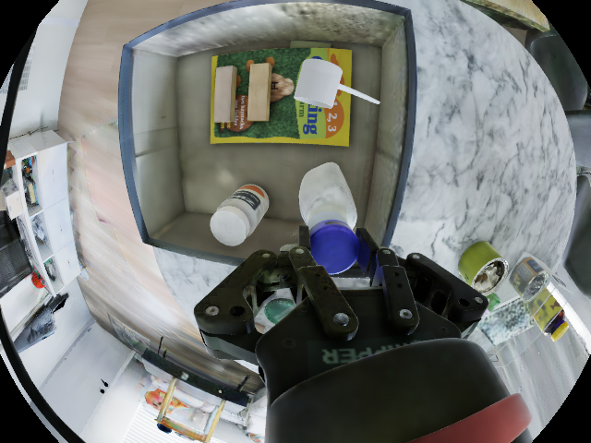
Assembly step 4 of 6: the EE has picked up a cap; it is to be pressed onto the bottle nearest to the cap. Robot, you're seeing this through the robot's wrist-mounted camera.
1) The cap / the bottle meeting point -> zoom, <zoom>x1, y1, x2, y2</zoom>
<zoom>270, 190, 370, 290</zoom>
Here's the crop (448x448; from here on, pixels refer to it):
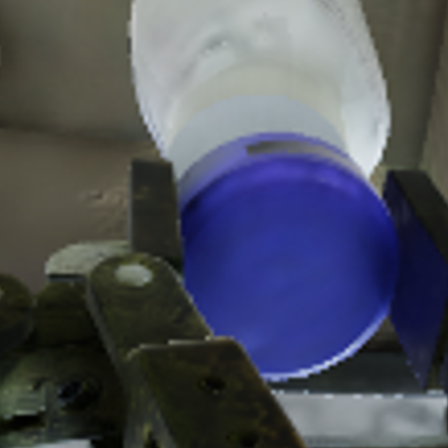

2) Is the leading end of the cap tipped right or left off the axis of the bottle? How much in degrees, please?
Left, 8°

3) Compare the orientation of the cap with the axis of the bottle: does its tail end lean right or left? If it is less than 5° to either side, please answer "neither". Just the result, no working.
Right

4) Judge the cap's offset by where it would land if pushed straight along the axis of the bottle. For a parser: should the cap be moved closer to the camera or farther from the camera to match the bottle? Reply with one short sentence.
It should be moved closer to the camera.

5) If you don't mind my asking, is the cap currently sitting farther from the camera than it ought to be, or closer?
farther

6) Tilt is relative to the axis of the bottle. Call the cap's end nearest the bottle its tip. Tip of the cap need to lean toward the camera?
Yes

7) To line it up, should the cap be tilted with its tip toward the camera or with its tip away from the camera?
Tilt it 6° with its tip toward the camera.
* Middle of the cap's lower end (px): x=270, y=236
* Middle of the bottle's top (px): x=258, y=182
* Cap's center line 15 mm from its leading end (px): x=282, y=274
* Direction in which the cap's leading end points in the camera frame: [0.01, -0.32, 0.95]
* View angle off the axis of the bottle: 28°
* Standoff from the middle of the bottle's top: 16 mm
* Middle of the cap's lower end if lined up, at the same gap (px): x=257, y=226
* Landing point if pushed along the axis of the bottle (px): x=270, y=192
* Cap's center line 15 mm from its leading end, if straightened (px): x=269, y=284
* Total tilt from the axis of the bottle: 10°
